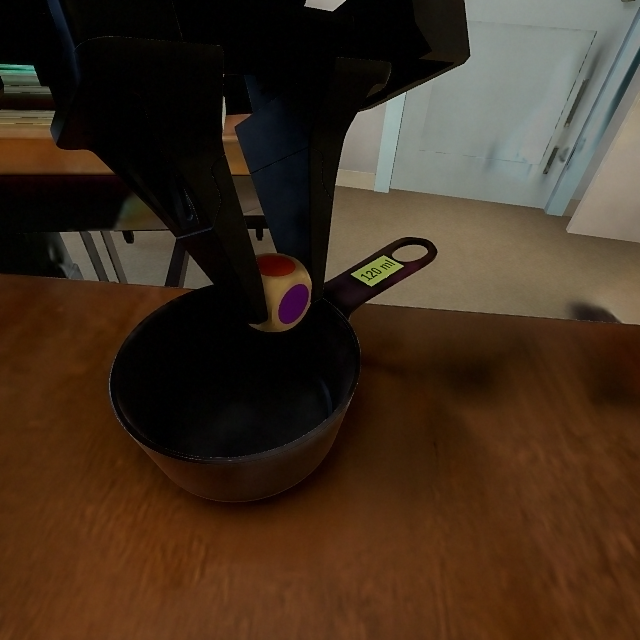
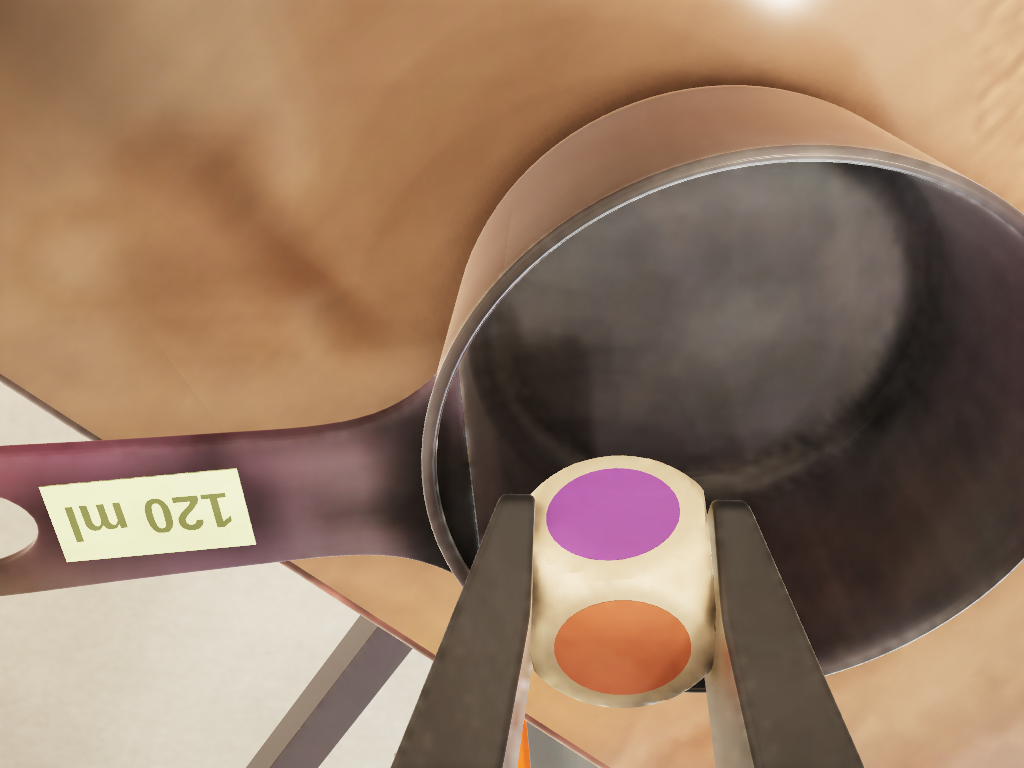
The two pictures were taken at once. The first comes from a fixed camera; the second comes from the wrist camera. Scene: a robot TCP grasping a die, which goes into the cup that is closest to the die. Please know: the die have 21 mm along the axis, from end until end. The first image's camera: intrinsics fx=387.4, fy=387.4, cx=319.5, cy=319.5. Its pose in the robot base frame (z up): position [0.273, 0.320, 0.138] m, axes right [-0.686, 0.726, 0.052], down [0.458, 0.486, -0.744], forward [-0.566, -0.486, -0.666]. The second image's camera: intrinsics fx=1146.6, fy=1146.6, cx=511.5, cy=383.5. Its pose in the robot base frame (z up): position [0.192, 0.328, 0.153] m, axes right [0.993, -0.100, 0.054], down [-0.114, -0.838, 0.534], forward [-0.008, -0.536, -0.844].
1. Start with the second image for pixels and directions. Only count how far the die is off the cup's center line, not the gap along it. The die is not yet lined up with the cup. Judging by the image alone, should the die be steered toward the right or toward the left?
Toward the right
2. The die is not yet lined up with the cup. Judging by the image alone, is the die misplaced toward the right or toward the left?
Toward the left
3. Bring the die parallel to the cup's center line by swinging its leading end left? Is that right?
Yes
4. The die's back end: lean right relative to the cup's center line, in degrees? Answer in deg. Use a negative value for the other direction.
-6
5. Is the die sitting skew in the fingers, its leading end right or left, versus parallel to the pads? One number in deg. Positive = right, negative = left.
0
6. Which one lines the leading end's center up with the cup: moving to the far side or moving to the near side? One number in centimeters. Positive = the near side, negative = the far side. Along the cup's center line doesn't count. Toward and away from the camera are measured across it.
0.08
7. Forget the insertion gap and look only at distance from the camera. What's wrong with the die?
Too far from the camera.
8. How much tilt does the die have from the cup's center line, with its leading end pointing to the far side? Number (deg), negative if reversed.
-1
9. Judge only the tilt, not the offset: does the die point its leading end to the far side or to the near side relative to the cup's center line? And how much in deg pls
1° to the near side
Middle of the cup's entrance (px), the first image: x=241, y=350
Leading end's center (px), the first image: x=272, y=316
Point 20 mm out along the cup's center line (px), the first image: x=235, y=306
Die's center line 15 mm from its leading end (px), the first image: x=273, y=281
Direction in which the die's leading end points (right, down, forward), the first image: [-0.09, 0.81, 0.58]
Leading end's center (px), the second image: x=617, y=518
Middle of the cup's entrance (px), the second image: x=761, y=463
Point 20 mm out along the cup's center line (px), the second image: x=805, y=571
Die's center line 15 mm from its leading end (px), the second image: x=621, y=607
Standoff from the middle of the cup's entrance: 0.17 cm
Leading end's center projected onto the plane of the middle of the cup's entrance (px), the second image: x=615, y=509
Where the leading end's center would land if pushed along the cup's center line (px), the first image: x=272, y=319
